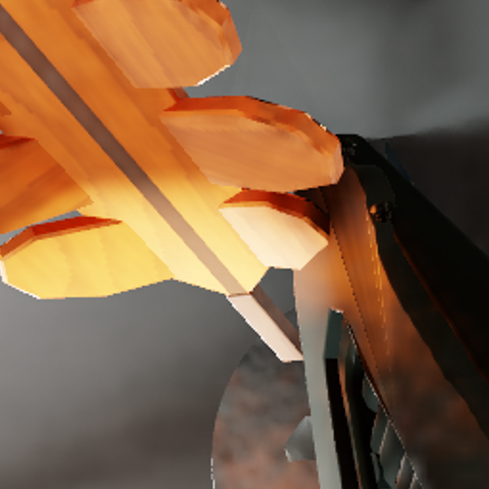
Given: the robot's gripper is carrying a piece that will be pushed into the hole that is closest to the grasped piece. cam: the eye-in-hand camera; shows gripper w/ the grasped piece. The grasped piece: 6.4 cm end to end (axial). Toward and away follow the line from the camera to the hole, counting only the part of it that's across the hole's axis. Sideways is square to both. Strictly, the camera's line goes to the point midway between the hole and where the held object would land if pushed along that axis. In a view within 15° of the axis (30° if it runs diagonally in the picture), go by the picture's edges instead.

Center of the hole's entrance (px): (363, 432)
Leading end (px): (294, 350)
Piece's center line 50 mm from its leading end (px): (25, 38)

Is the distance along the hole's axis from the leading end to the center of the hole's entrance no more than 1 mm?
No
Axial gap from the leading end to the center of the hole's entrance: 5.0 mm
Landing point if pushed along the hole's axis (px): (316, 378)

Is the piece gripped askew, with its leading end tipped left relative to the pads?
No

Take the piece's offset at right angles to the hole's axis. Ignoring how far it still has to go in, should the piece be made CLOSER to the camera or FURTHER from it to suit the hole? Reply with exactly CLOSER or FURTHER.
CLOSER

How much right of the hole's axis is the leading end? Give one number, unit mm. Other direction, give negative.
-0.1

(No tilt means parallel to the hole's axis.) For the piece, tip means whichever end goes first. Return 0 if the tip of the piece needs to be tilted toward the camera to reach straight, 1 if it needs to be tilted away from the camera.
0

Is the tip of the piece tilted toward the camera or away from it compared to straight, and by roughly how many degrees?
Away from the camera, 6°
